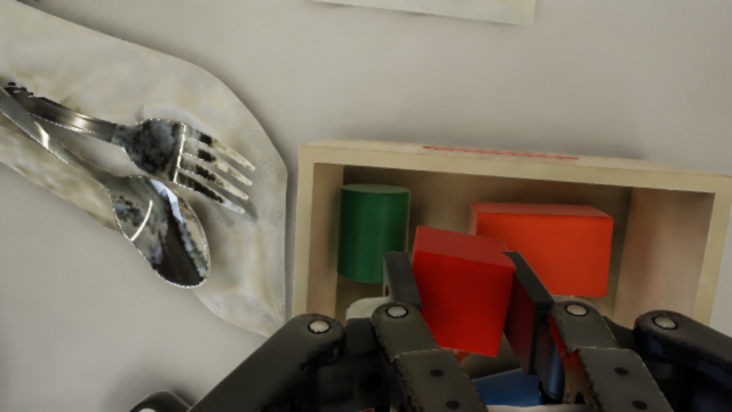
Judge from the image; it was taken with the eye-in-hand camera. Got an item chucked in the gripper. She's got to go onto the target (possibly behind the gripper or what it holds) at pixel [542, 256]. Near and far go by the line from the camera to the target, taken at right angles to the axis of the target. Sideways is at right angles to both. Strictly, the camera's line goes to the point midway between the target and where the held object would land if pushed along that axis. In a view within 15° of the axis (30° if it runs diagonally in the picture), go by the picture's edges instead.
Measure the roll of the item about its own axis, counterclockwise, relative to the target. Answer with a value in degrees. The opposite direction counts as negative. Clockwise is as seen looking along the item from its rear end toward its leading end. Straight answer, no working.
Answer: -8
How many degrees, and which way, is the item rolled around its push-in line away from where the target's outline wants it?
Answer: 8° clockwise.
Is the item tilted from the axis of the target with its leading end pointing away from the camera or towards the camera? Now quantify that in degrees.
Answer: 4 degrees towards
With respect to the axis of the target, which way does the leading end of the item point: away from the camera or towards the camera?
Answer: towards
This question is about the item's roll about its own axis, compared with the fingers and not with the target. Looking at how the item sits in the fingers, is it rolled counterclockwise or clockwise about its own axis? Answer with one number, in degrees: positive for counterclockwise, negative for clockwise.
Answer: -8
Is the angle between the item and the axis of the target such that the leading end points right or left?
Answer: right
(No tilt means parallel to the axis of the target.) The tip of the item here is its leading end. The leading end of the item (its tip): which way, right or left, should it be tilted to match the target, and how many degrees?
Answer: Left, 2°
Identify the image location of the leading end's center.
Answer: (452, 271)
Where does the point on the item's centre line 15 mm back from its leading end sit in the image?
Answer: (454, 287)
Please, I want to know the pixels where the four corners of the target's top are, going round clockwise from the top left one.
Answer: (476, 213), (614, 218), (607, 298), (473, 292)
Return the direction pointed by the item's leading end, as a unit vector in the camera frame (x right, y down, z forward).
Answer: [0.11, -0.24, 0.97]
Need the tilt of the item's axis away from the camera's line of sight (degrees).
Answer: 21
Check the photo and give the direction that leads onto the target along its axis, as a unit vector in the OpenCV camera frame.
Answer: [0.11, -0.16, 0.98]
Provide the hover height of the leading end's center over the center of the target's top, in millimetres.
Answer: 9.7
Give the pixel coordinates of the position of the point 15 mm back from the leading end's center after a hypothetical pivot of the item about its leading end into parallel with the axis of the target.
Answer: (454, 284)
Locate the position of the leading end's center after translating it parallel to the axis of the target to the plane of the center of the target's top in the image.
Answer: (451, 263)
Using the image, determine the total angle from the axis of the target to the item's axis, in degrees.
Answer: 5
